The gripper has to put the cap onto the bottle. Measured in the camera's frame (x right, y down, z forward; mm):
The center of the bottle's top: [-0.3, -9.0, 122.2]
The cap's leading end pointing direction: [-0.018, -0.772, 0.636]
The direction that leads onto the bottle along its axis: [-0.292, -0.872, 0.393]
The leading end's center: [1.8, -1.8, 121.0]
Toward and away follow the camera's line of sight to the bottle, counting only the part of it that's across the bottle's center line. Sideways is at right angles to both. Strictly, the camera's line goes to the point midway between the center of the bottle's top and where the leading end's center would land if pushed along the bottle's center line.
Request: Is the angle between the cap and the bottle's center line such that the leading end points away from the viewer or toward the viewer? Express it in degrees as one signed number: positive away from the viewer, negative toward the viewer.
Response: 18

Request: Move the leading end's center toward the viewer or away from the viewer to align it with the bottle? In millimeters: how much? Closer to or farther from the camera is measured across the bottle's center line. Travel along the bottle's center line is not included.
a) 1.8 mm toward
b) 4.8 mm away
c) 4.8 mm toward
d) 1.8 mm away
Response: a

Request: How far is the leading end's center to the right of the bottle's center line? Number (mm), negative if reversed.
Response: -0.4

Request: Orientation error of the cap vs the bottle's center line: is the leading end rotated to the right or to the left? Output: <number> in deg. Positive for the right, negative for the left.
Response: 13
